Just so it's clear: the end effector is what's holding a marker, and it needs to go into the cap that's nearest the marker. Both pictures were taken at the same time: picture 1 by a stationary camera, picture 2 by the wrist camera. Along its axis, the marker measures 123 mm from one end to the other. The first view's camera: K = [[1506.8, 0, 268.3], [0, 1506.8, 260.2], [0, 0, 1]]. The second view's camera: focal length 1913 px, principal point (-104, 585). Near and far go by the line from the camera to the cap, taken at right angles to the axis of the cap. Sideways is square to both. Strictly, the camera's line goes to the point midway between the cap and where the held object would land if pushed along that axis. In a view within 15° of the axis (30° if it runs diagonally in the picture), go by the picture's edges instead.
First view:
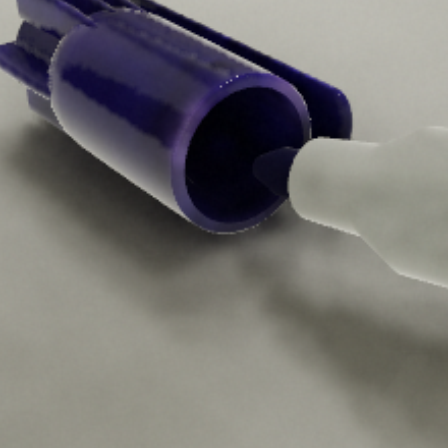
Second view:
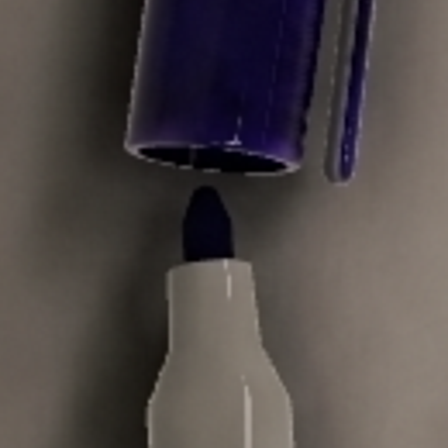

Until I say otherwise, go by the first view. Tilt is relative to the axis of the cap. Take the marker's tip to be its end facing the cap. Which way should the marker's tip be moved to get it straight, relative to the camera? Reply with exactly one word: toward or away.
away

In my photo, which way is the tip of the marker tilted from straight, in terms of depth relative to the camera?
Toward the camera

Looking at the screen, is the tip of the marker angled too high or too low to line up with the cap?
Too low

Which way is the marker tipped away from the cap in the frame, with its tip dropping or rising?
dropping
